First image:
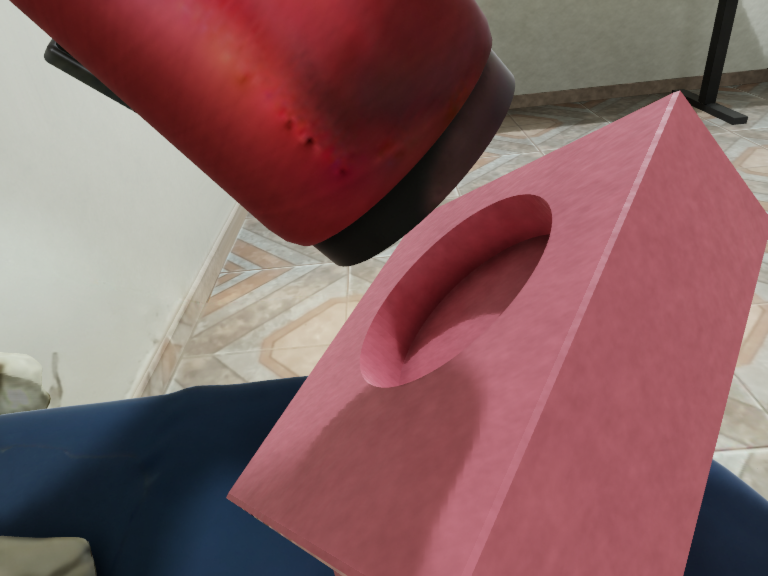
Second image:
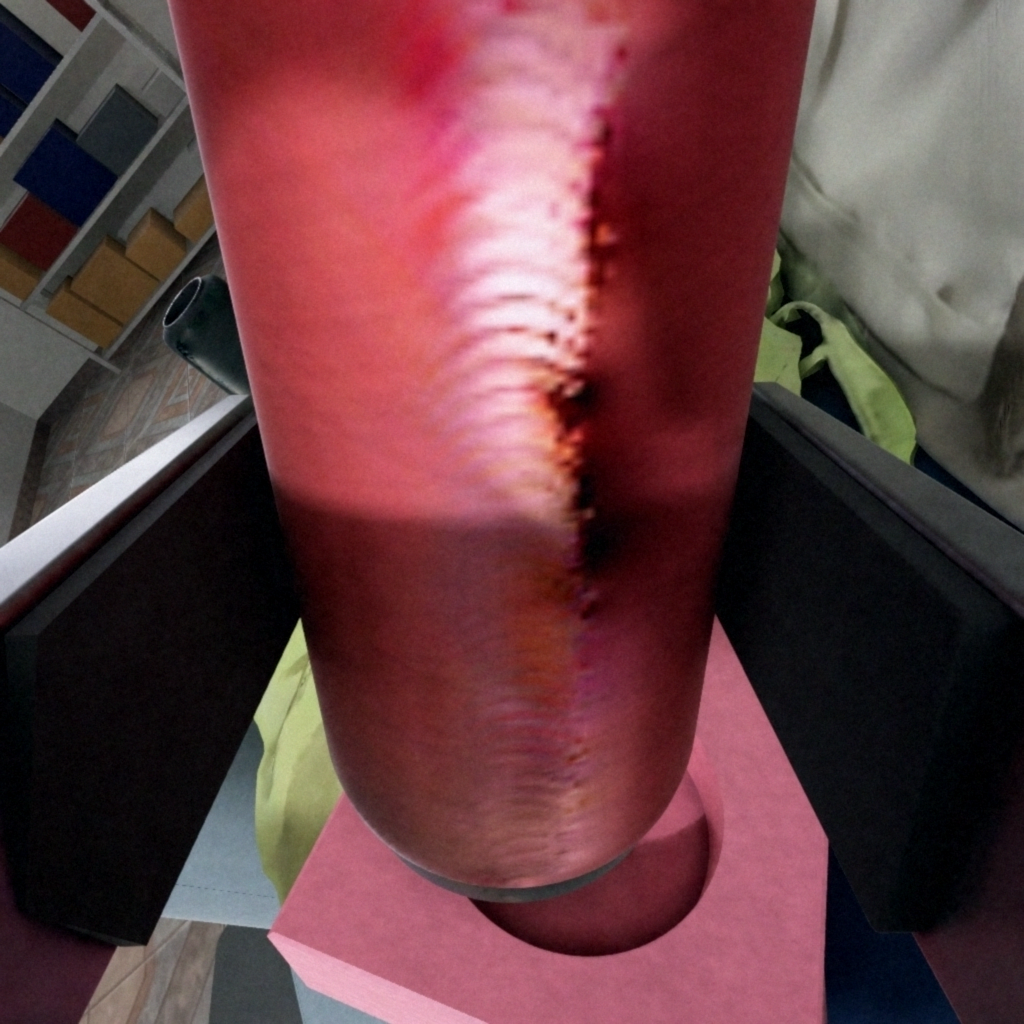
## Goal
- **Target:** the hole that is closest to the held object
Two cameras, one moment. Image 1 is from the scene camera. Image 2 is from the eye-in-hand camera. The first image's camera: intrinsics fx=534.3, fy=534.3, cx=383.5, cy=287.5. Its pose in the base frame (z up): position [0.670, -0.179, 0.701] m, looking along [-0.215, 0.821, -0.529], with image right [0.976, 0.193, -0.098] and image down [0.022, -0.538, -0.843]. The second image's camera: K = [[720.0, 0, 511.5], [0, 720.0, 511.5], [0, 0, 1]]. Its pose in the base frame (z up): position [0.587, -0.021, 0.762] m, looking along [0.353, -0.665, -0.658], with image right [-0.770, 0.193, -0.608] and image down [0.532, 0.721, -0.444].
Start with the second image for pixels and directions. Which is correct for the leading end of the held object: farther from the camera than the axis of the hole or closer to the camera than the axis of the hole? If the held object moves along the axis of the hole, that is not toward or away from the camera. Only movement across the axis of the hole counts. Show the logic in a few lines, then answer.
The second image: leading end at [511, 745], hole at [577, 791]
The first image: leading end at [413, 167], hole at [446, 285]
Let g be the gap along the axis, d the offset away from the second image's camera, and s the offset to the right in the second image
s ≈ -12.9 mm
In the second image it looks 4.8 mm out along the axis: 0.41 g + 0.91 d + 0.09 s = 4.8
In the first image it looks 21.7 mm out along the axis: 0.93 g - 0.26 d + 0.27 s = 21.7
Solving: g = 25.7 mm, d = -5.0 mm
=> Closer
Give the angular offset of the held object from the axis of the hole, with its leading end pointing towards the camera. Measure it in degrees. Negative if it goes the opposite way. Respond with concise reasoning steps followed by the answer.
If it were straight, the held object would be seen about 27° from end-on
It's seen about 32° from end-on
Its tail end leans 32 - 27 = 5° farther from the camera, so its leading end points closer to the camera
=> 5
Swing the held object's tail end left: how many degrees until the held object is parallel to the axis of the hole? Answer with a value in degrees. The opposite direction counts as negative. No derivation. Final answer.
-2
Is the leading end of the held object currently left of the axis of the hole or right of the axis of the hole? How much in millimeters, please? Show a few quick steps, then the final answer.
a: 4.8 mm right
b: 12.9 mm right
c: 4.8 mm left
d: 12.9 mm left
Leading end at [511, 745], hole at [577, 791]
Gap along the axis ≈ 25.8 mm
Pushed straight in, it lands at [510, 807]
Its miss has a component of 65.3 px left
Scale that way ≈ 5.07 px/mm
Offset = 65.3 / 5.07 = 12.9 mm
=> d
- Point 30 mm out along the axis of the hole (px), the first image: [353, 195]
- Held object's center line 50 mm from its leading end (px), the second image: [507, 523]
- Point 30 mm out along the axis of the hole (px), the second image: [591, 716]
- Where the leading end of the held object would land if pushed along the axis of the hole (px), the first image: [493, 251]
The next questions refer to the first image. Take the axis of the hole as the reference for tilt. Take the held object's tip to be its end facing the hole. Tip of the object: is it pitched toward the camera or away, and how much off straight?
Away, 5°
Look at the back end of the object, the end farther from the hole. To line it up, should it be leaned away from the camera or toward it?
Away
